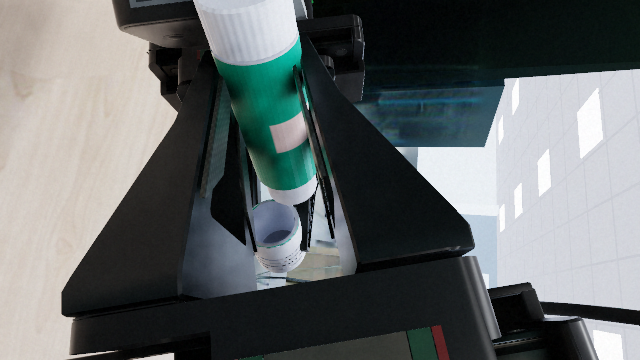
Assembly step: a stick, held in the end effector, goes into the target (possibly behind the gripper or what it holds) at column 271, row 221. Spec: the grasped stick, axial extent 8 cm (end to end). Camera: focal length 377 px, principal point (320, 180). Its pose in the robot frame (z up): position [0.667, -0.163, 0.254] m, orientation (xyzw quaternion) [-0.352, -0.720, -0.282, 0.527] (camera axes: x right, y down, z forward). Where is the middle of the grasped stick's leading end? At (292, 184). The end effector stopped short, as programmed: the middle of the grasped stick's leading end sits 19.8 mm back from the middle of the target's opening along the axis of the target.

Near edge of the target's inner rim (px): (276, 242)
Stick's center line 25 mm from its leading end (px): (281, 142)
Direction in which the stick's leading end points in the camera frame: [0.10, 0.61, 0.79]
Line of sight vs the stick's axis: 38.1°
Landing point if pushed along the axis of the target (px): (298, 210)
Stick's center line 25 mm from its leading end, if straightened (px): (282, 143)

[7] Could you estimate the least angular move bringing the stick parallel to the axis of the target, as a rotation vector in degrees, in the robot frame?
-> [-2, 0, 1]

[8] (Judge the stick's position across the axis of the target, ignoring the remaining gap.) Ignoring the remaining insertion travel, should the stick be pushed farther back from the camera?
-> No.

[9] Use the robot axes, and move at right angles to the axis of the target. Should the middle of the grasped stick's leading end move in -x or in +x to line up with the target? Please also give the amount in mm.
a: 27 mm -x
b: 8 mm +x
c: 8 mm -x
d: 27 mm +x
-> b

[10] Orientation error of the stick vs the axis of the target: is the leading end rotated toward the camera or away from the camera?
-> Toward

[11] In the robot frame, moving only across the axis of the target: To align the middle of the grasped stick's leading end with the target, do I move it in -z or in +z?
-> -z
